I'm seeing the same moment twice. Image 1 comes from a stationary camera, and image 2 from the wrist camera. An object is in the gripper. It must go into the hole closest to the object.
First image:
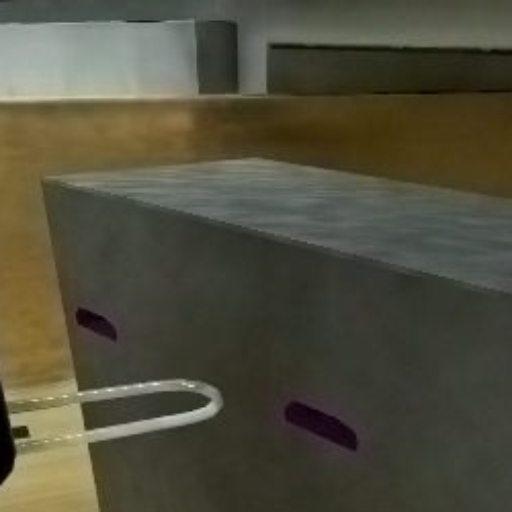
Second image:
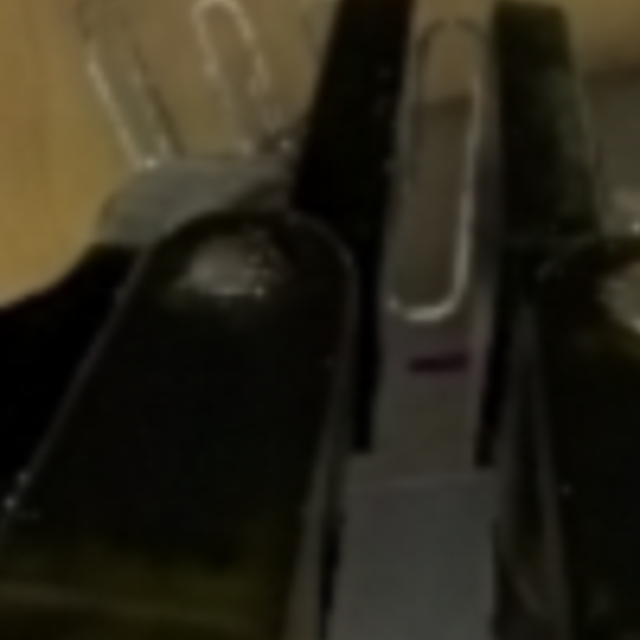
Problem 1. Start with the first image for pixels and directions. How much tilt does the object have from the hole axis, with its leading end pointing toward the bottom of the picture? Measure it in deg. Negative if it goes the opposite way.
+8
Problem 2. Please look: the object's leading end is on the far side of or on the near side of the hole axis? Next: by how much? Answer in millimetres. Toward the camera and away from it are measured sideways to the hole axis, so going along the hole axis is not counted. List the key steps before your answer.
The first image: leading end at (220, 393), hole at (319, 423)
The second image: leading end at (416, 318), hole at (452, 362)
Let g be the gap along the axis, d the offset away from the first image's camera, and s the offset downward in the first image
s ≈ -5.9 mm
In the first image it looks 7.8 mm out along the axis: 0.75 g + 0.66 d + 0.03 s = 7.8
In the second image it looks -2.5 mm across the axis (right is positive): 0.96 d - 0.28 s = -2.5
Solving: g = 14.4 mm, d = -4.3 mm
Answer: Near side, 4.3 mm
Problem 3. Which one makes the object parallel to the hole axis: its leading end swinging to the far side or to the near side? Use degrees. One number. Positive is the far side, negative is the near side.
+15
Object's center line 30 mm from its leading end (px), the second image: (439, 88)
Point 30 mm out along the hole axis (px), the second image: (396, 168)
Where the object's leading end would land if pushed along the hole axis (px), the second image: (444, 407)
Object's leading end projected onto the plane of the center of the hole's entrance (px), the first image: (328, 359)
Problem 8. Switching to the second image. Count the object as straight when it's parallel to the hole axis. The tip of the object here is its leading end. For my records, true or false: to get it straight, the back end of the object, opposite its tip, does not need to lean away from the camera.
False
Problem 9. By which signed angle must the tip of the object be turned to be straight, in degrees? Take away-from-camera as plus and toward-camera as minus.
-4°
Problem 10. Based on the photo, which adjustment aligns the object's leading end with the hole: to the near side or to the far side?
Far side
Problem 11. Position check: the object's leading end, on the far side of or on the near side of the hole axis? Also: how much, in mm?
Near side, 6.8 mm
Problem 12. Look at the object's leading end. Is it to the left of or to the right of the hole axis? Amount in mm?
Left, 2.5 mm
